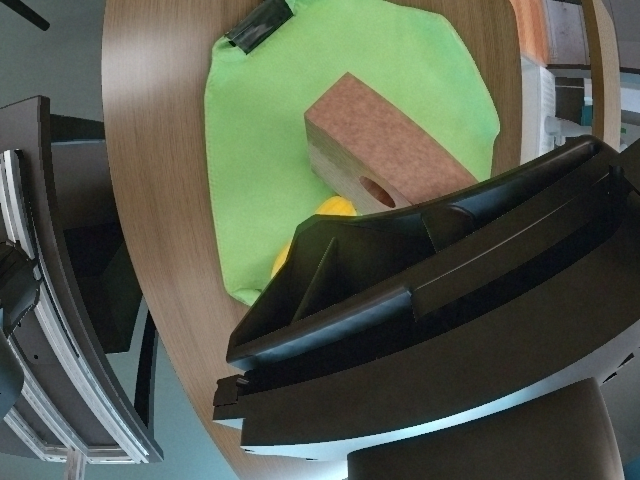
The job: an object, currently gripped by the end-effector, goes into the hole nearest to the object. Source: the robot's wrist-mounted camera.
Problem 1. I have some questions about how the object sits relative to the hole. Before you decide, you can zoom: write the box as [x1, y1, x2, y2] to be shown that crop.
[320, 150, 420, 250]
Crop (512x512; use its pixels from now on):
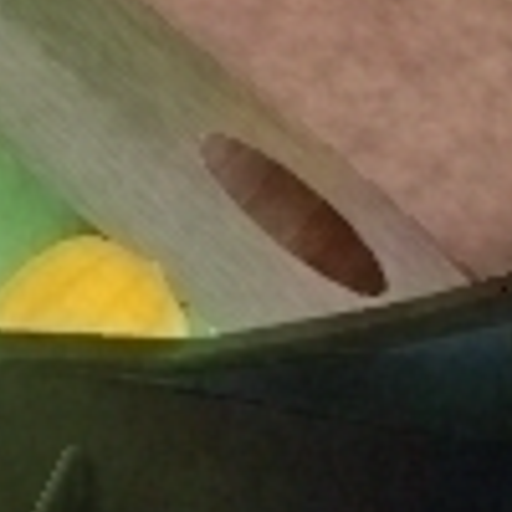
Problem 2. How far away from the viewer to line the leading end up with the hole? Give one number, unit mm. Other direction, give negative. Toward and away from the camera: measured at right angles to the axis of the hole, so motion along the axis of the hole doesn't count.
-11.6
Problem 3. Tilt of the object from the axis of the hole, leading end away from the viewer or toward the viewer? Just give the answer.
toward
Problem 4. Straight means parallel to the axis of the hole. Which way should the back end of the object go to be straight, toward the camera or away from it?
Toward the camera, by 4°.
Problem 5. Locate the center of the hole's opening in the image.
[292, 216]
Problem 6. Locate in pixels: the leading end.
[156, 261]
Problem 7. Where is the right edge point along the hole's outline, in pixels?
[383, 297]
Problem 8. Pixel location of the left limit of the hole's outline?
[198, 136]
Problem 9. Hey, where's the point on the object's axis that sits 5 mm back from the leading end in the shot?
[120, 299]
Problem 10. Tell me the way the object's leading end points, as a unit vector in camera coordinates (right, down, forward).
[0.69, -0.72, -0.06]
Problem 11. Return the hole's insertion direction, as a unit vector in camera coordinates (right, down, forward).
[0.65, -0.76, 0.01]
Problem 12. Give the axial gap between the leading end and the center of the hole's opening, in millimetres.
9.0
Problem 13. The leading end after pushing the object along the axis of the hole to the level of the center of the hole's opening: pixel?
[216, 193]
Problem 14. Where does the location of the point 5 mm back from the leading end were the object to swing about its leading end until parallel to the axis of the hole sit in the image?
[123, 300]
